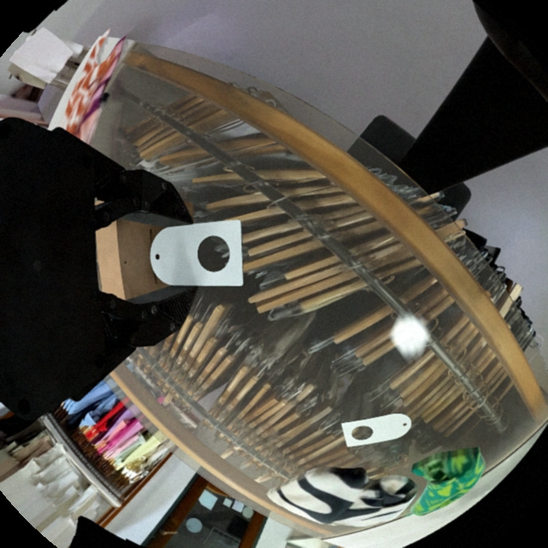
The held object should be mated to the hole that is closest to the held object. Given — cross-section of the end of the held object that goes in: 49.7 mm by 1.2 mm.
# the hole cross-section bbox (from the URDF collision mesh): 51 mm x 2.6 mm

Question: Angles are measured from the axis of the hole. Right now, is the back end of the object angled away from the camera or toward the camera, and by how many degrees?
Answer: Away from the camera, 5 degrees
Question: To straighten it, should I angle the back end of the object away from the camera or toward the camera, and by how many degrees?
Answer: Toward the camera, 5 degrees
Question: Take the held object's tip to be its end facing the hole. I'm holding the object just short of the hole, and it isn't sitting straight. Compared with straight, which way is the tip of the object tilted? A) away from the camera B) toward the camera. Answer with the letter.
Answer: B
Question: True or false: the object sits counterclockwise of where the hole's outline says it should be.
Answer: False.
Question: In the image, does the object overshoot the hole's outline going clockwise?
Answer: Yes.
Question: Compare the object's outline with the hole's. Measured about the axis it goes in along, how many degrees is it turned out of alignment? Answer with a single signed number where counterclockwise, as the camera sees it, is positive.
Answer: -4 degrees
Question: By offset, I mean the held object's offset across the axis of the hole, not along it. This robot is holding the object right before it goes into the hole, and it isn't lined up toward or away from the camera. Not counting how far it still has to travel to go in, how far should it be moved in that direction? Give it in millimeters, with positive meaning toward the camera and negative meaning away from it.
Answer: -4.5 mm
